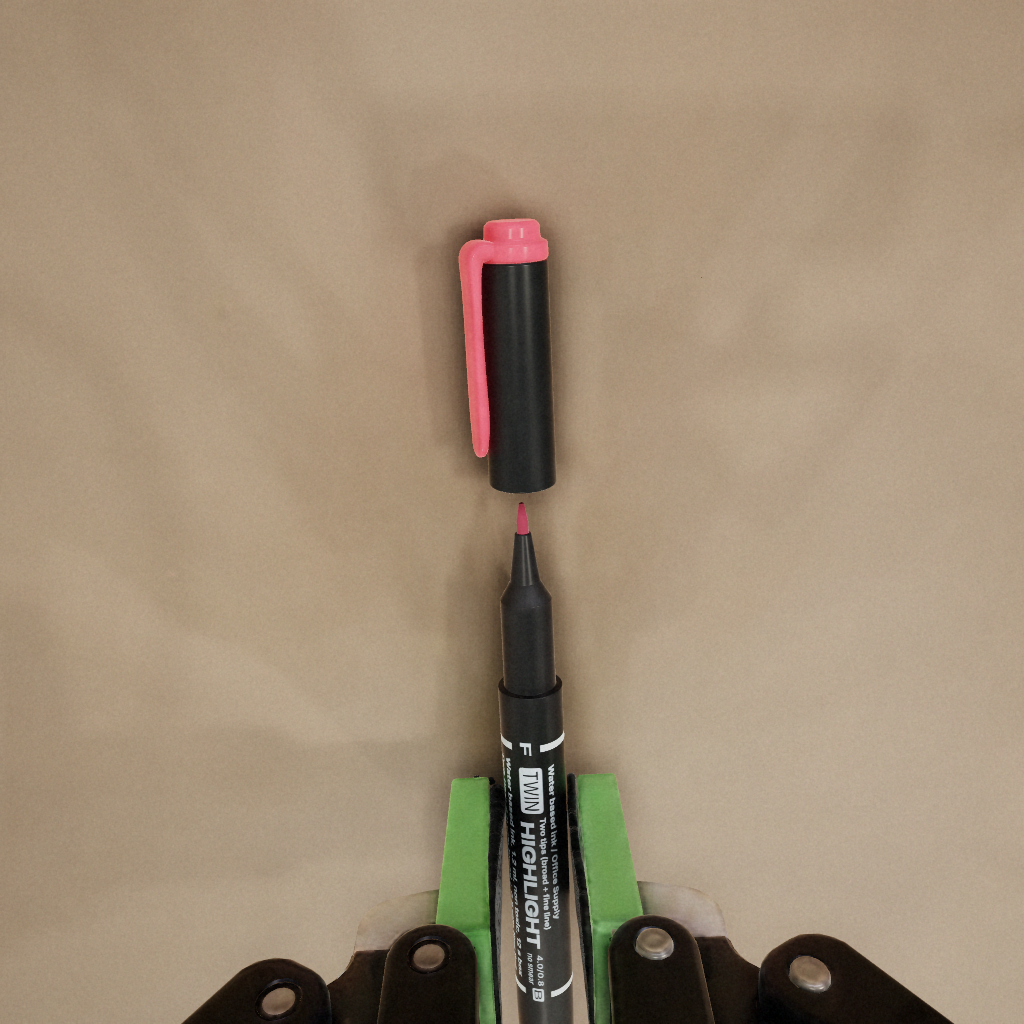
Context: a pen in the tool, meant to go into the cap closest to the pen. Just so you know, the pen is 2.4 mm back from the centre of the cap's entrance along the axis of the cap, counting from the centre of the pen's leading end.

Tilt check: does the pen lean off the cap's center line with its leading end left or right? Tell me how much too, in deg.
0°
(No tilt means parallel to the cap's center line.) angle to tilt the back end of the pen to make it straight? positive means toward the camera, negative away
-6°
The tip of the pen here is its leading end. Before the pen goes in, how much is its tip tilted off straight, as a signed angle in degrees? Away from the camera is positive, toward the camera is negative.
+6°
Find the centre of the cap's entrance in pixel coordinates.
[522, 482]
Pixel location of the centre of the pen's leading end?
[521, 501]
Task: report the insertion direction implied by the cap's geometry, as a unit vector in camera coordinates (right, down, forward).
[-0.05, -0.93, -0.37]
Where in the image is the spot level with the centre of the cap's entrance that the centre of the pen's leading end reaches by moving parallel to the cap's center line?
[520, 487]
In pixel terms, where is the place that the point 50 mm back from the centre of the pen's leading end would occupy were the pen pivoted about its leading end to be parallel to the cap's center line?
[533, 762]
